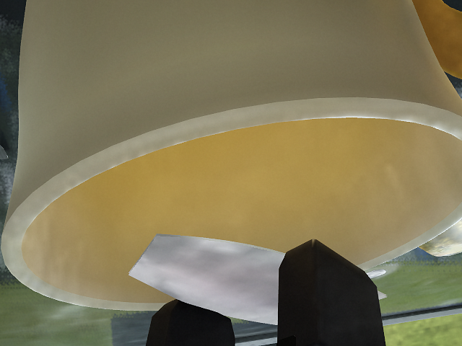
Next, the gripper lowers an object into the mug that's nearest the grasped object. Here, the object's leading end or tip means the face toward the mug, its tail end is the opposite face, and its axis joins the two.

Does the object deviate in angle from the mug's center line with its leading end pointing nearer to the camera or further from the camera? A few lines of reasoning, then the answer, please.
Leading end at (241, 271)
10 mm back along its center line: (246, 321)
If it were straight, that would be at (250, 321)
The difference has a component of 0.8 px nearer to the camera
At about 1.05 px/mm, that's 0.8 / 1.05 = 0.8 mm
Its tail end leans asin(0.8 / 10) = 5° that way, so its leading end points further from the camera
Final answer: further
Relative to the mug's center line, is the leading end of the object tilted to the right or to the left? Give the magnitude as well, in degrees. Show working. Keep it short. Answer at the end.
Leading end at (241, 271)
10 mm back along its center line: (246, 321)
If it were straight, that would be at (250, 321)
The difference has a component of 4.2 px to the left
At about 5.27 px/mm, that's 4.2 / 5.27 = 0.8 mm
Its tail end leans asin(0.8 / 10) = 5° that way, so its leading end points to the right
Final answer: right, 5°
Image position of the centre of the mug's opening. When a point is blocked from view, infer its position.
(255, 246)
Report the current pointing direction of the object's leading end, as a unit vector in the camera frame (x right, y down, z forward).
[-0.08, -0.84, 0.54]
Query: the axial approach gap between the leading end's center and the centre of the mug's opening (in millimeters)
4.0 mm
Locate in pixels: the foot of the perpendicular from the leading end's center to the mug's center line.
(259, 265)
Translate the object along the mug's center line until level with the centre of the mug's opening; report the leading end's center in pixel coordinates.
(237, 252)
